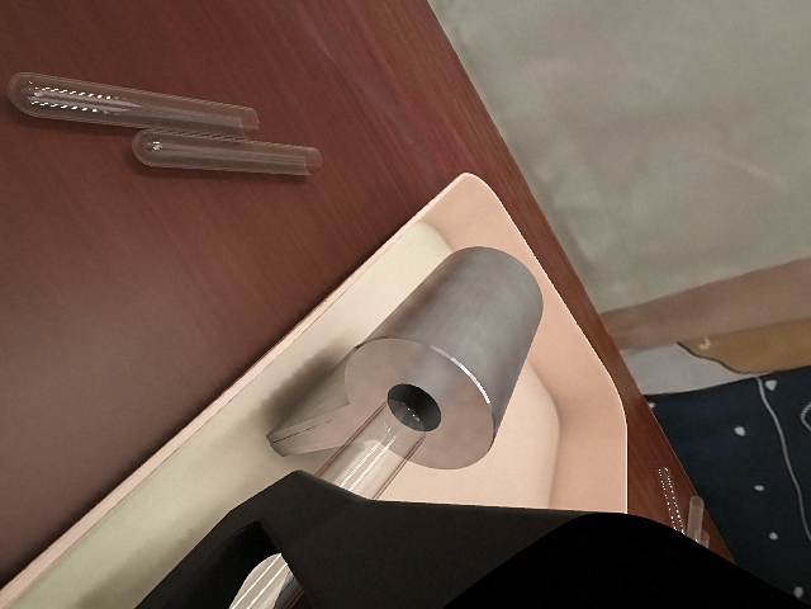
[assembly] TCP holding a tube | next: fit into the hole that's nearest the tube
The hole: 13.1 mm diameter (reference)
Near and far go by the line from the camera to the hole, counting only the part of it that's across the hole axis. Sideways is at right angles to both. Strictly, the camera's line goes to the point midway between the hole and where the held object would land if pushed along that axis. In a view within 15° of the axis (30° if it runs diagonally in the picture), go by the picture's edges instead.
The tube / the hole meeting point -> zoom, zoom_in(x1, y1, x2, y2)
zoom_in(330, 340, 510, 520)
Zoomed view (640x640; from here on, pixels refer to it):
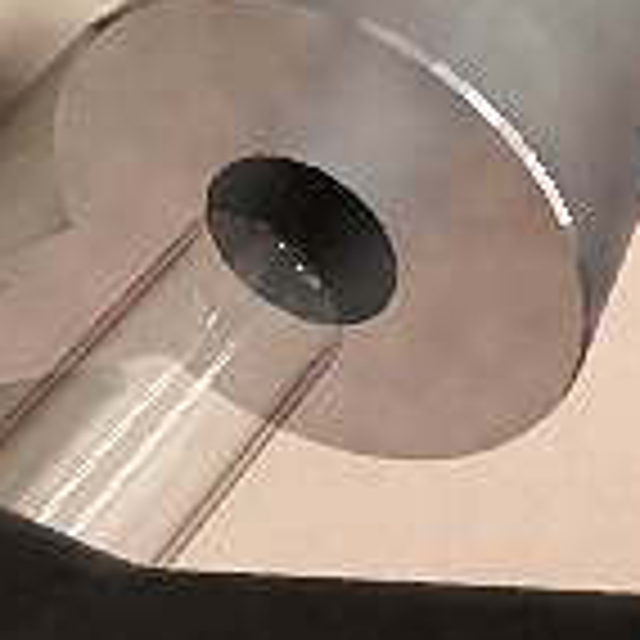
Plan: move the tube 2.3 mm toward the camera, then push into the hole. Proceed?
No. Swing the tube's tail end 6.6° right and 4.5° toward the camera, pivoting on its leading end. Then make that move, and slide it straight in.
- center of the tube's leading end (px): x=262, y=290
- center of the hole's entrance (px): x=299, y=242
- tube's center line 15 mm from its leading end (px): x=106, y=468
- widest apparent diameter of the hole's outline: 215 px
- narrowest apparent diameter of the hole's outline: 140 px
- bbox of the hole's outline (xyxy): [205, 155, 397, 325]
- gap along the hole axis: 2.8 mm
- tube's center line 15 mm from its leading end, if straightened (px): x=137, y=480
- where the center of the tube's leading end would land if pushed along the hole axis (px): x=282, y=260
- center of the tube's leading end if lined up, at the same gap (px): x=279, y=272
